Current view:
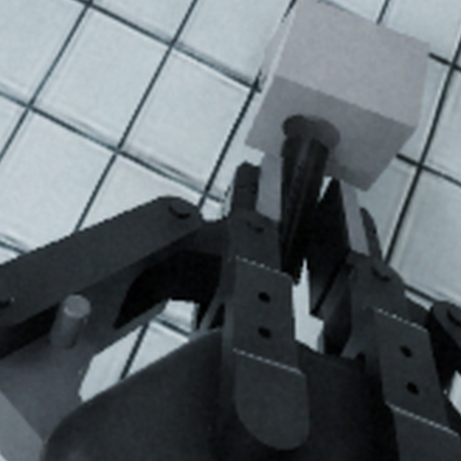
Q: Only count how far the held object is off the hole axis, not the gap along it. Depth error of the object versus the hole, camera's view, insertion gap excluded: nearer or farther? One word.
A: farther

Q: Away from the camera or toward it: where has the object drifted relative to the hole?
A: Away from it

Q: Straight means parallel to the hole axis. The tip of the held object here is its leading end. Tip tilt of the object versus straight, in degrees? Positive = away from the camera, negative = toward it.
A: -6.0°

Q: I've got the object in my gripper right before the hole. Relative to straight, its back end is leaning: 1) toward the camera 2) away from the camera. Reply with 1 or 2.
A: 2

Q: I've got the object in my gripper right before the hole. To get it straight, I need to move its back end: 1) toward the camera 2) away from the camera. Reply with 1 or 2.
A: 1
